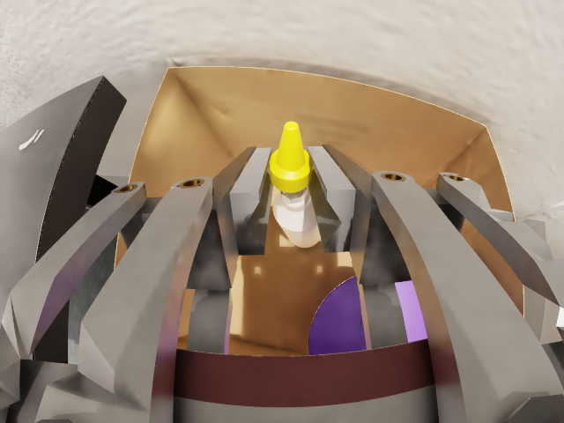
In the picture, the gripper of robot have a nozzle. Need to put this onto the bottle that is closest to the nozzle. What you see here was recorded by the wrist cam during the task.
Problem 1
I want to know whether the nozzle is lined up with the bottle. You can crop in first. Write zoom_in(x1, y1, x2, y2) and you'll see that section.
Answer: zoom_in(240, 120, 370, 250)
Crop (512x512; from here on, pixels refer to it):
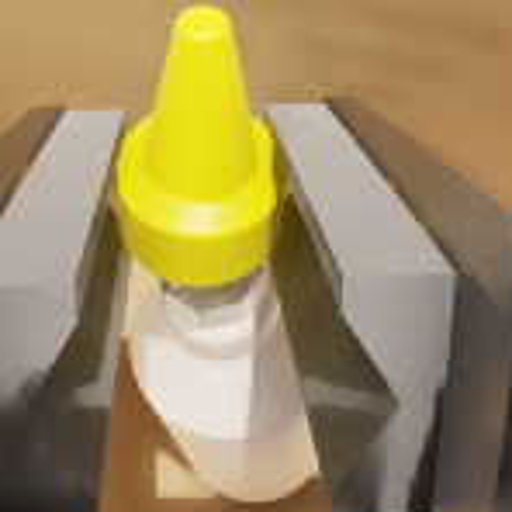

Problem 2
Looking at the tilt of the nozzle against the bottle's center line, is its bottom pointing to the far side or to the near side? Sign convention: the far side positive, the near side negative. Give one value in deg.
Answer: -9

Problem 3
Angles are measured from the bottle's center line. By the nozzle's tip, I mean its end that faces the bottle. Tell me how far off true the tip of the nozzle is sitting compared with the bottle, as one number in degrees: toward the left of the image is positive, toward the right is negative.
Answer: 10°

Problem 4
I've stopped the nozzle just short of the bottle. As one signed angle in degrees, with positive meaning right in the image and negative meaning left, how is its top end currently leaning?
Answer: 10°

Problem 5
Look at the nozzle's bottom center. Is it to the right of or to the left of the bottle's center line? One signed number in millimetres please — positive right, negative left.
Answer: +0.2
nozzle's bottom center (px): [199, 221]
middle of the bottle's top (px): [209, 259]
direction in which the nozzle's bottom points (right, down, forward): [0.02, 0.45, 0.89]
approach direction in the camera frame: [0.15, 0.27, 0.95]
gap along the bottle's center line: 13.9 mm
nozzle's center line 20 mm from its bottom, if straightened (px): [177, 144]
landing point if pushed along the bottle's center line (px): [211, 262]
